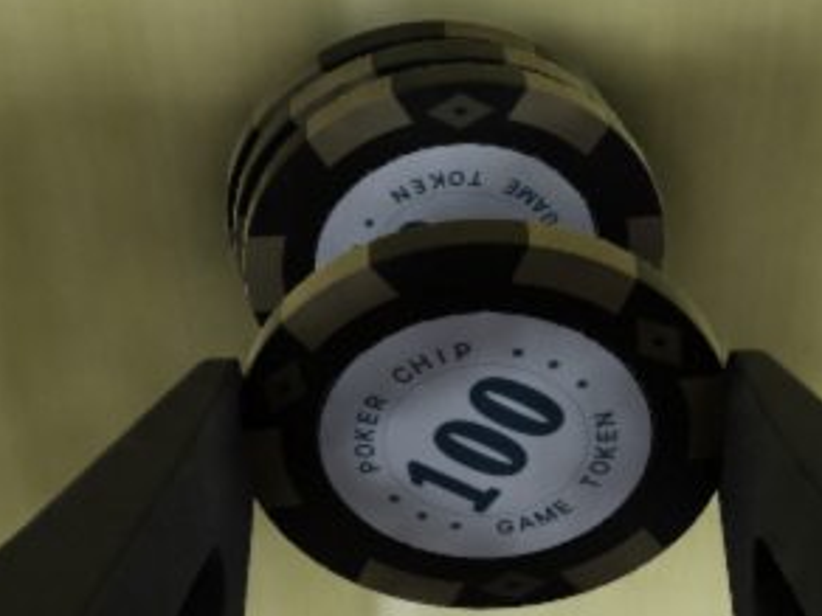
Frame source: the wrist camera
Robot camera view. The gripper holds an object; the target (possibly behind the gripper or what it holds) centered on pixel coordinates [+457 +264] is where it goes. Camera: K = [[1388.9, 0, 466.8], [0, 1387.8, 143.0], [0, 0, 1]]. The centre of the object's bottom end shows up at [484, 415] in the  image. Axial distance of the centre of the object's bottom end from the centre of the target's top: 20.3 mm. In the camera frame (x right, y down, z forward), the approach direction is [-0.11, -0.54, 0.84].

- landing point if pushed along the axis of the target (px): [458, 266]

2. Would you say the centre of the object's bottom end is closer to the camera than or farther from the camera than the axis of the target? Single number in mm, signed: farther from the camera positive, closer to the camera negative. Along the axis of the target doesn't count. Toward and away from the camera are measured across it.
0.3
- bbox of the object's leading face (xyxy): [240, 216, 727, 581]

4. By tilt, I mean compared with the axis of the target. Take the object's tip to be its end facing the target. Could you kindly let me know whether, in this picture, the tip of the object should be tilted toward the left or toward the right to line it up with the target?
The tip should be tilted toward the left.

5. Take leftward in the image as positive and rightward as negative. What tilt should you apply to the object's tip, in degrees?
6°
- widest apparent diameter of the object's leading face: 488 px
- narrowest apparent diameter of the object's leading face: 363 px
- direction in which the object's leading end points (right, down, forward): [-0.01, -0.53, 0.85]
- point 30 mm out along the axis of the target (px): [499, 501]
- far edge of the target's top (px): [484, 417]
